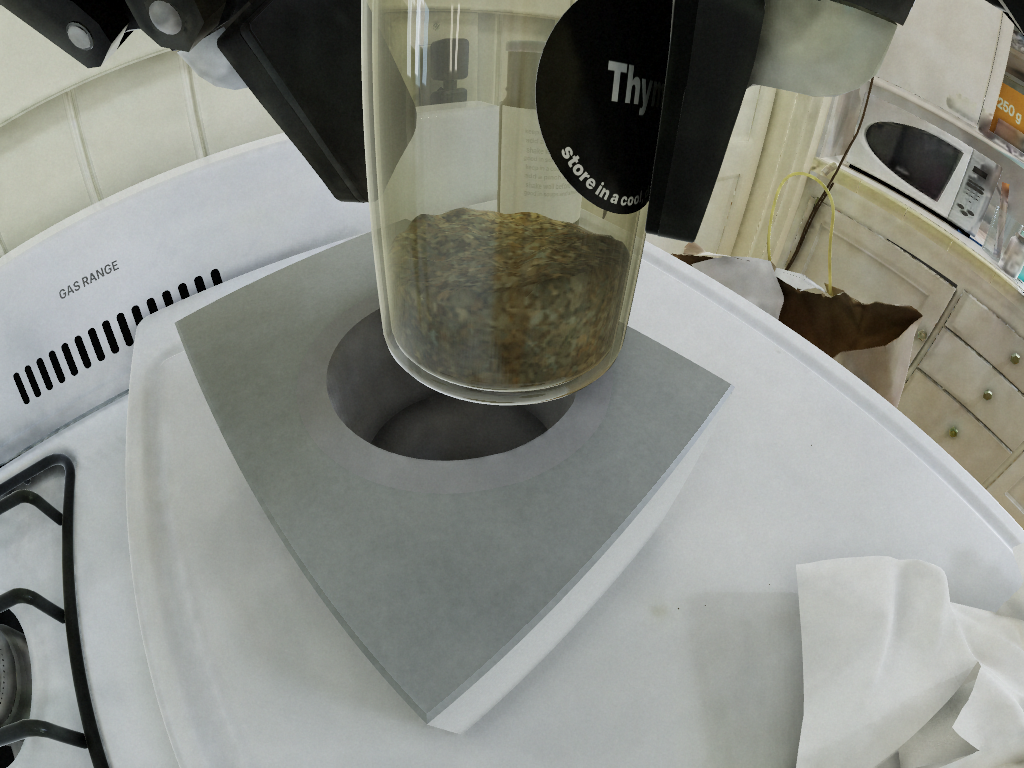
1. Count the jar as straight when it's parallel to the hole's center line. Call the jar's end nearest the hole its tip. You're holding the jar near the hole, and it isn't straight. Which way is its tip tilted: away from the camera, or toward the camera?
toward
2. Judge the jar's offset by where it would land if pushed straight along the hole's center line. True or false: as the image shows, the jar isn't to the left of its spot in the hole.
True
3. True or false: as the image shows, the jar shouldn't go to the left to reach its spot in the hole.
False
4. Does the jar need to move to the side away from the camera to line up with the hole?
No
